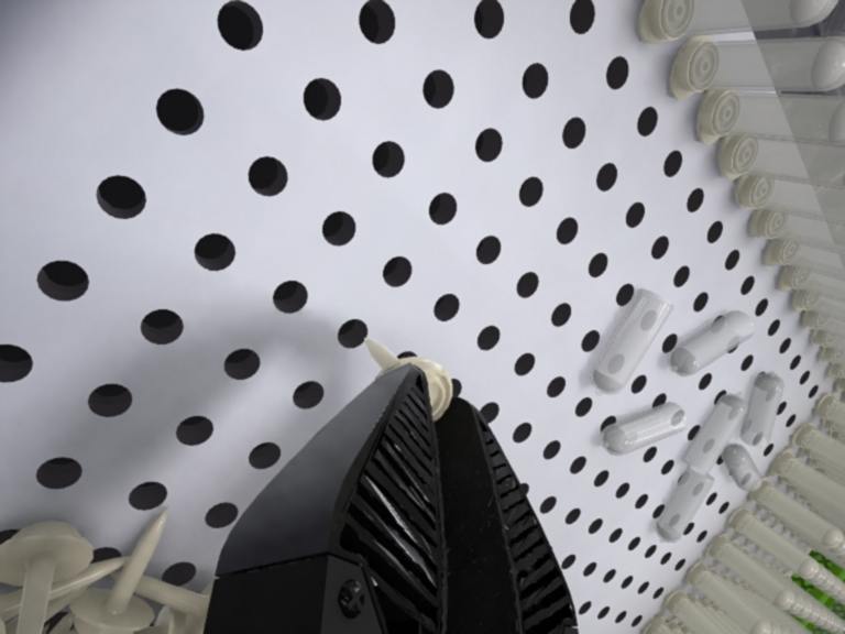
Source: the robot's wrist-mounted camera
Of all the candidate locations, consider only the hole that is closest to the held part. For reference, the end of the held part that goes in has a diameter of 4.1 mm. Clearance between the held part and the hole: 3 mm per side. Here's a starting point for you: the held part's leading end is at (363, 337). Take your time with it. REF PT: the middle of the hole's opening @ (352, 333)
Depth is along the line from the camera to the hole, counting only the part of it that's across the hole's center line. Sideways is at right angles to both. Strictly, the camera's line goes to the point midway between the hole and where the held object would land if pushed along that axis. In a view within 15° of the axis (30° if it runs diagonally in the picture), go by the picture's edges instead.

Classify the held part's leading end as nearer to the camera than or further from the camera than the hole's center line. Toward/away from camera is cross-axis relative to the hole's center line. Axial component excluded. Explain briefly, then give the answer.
Leading end at (363, 337), hole at (352, 333)
Gap along the axis ≈ 9.2 mm
Pushed straight in, it lands at (353, 325)
Its miss has a component of 6.0 px nearer to the camera
Scale that way ≈ 2.68 px/mm
Offset = 6.0 / 2.68 = 2.2 mm
Answer: nearer

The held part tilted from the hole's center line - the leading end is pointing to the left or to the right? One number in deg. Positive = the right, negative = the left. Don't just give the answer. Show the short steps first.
Leading end at (363, 337)
20 mm back along its center line: (392, 366)
If it were straight, that would be at (390, 367)
The difference has a component of 1.1 px to the right
At about 3.69 px/mm, that's 1.1 / 3.69 = 0.3 mm
Its tail end leans asin(0.3 / 20) = 1° that way, so its leading end points to the left
Answer: -1
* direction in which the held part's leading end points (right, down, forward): [-0.47, -0.37, 0.80]
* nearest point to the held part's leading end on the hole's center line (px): (363, 345)
